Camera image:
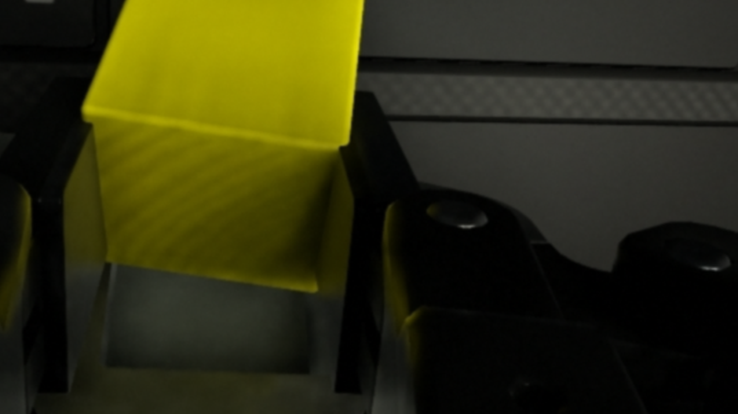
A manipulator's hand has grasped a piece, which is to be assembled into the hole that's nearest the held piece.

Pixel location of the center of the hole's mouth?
(223, 271)
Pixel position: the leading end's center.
(229, 192)
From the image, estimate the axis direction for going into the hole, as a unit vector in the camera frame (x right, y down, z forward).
[-0.20, 0.71, 0.68]
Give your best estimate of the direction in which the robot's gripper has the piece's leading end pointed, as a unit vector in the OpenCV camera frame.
[-0.13, 0.65, 0.75]
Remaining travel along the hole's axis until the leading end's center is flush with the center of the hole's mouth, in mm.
3.5 mm
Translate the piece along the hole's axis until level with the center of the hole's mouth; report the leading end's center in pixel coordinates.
(226, 208)
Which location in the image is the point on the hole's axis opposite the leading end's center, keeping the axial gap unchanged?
(226, 254)
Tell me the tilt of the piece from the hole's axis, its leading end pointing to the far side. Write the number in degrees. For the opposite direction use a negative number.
+5
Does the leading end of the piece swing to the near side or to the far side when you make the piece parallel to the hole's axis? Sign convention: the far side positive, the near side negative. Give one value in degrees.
-5
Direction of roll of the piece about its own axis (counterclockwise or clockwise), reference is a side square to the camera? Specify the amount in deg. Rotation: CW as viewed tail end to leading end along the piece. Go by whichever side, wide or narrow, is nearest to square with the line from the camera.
7° clockwise
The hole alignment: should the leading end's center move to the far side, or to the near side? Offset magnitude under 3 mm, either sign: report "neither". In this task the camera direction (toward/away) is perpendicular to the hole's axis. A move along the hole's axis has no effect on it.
Near side
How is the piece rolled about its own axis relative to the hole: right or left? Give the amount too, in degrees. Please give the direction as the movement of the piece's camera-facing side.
9° left
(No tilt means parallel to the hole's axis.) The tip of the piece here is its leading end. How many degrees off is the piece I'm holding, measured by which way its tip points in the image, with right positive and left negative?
4°
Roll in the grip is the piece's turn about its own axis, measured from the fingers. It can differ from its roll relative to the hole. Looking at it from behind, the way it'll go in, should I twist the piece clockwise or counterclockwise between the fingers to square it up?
counterclockwise
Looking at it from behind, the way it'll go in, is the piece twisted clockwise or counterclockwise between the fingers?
clockwise
